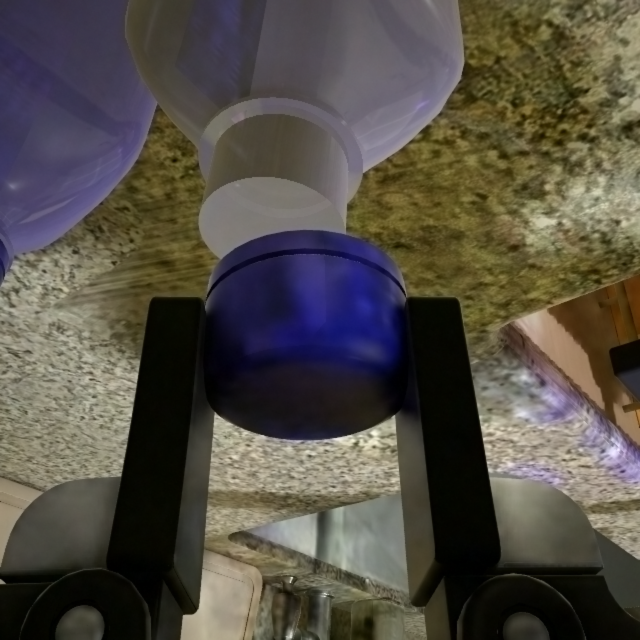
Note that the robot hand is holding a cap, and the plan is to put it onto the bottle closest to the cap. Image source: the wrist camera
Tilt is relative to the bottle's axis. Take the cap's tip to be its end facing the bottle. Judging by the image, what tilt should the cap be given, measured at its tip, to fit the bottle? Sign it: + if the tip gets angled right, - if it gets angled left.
5°
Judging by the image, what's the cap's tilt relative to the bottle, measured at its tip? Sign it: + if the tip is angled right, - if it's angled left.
-5°
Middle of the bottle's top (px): (271, 232)
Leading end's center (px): (306, 295)
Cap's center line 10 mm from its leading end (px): (307, 349)
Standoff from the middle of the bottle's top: 16.7 mm
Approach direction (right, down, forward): [0.06, -0.81, 0.58]
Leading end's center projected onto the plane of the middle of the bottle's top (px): (313, 218)
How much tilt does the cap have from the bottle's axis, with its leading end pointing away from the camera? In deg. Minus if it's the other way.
-1
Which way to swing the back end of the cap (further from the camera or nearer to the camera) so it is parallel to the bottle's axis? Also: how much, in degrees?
1° nearer
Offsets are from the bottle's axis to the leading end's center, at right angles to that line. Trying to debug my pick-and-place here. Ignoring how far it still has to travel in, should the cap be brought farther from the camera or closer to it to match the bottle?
Farther
